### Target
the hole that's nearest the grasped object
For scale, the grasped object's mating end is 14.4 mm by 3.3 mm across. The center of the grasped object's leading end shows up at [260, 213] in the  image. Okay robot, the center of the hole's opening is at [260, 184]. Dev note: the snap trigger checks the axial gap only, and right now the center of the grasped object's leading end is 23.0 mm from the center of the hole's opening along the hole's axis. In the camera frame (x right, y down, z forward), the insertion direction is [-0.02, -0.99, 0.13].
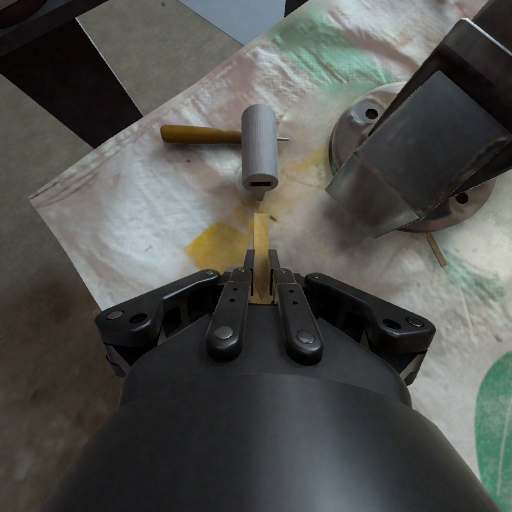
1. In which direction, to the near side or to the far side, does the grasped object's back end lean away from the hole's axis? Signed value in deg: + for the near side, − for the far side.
1
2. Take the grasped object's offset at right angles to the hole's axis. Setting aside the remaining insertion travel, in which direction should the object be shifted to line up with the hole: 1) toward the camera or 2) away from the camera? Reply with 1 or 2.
1
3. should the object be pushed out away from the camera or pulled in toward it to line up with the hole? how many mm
pulled in toward the camera, 9.4 mm
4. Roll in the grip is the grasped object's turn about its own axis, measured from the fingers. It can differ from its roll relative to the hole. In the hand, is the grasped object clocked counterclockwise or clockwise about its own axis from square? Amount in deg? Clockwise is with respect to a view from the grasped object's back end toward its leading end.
Unclear from this view: somewhere between 36° clockwise and 8° clockwise. A closer look or another angle would help.
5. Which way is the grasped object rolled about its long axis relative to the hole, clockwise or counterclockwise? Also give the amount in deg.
Unclear from this view: somewhere between 27° clockwise and 1° counterclockwise. I'd look again from closer, or from another side.
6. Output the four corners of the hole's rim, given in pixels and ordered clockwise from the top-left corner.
[249, 182], [271, 181], [270, 185], [250, 186]
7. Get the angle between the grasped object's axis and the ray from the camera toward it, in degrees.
69°
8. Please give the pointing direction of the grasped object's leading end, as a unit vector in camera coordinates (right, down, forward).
[-0.01, -0.99, 0.15]
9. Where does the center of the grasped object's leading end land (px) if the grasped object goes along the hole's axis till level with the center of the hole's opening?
[260, 189]
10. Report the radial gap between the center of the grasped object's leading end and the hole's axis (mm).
9.4 mm
